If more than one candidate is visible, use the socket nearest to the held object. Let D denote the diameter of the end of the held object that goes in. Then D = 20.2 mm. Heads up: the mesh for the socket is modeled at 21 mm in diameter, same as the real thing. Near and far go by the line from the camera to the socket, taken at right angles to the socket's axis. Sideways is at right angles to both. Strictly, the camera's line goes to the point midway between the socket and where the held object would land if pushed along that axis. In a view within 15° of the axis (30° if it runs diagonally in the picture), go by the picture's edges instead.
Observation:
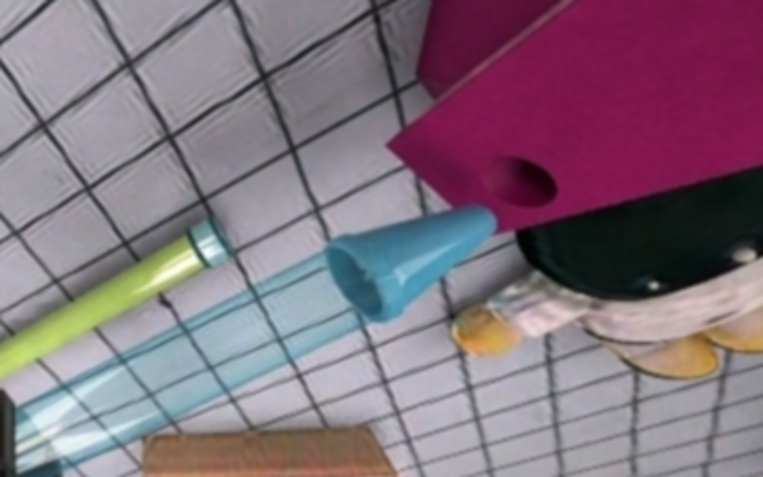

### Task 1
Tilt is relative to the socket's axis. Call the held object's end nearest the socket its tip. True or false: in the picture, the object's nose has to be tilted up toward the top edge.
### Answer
True

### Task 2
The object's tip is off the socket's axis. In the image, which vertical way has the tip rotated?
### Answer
Down

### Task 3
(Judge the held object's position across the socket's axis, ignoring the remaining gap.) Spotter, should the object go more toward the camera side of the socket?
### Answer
Yes

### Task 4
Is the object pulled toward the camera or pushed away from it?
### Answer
pushed

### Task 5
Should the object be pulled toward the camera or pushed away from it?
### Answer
pulled

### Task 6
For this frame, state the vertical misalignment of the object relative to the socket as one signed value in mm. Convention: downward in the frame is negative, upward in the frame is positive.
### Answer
-2 mm
